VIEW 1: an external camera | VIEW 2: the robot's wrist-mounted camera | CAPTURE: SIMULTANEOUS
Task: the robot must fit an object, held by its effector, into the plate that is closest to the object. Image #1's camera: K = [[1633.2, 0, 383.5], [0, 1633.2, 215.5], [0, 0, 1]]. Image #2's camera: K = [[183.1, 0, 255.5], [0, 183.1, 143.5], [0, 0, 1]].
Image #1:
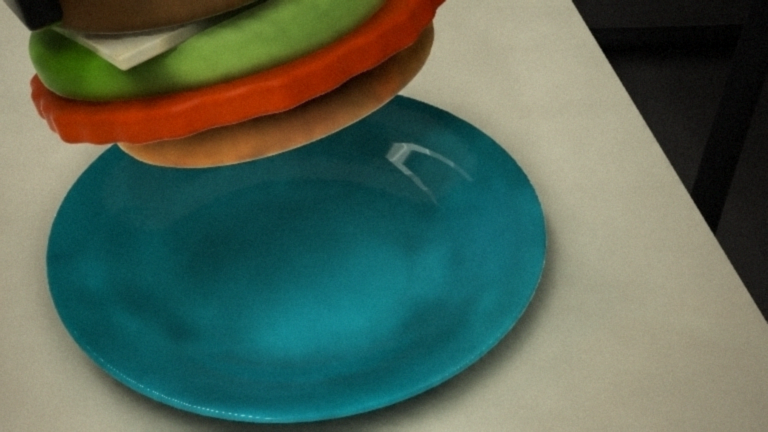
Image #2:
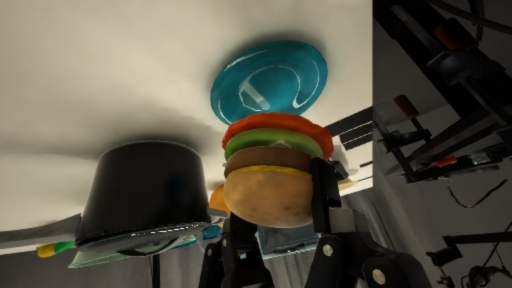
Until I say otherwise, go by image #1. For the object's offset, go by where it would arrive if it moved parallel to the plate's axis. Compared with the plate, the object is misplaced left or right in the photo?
Left

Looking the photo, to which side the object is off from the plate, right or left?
Left

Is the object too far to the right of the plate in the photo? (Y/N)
N

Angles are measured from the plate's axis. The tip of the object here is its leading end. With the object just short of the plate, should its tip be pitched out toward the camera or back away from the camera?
Back away from the camera

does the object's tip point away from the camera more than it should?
no

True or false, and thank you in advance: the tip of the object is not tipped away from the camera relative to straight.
True

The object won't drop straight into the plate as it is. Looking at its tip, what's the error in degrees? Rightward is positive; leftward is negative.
+16.7°

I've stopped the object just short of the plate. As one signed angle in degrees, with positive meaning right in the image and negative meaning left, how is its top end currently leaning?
-16.7°

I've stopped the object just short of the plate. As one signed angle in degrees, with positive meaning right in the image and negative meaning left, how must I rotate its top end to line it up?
16.7°

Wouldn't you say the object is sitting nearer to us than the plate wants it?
Yes
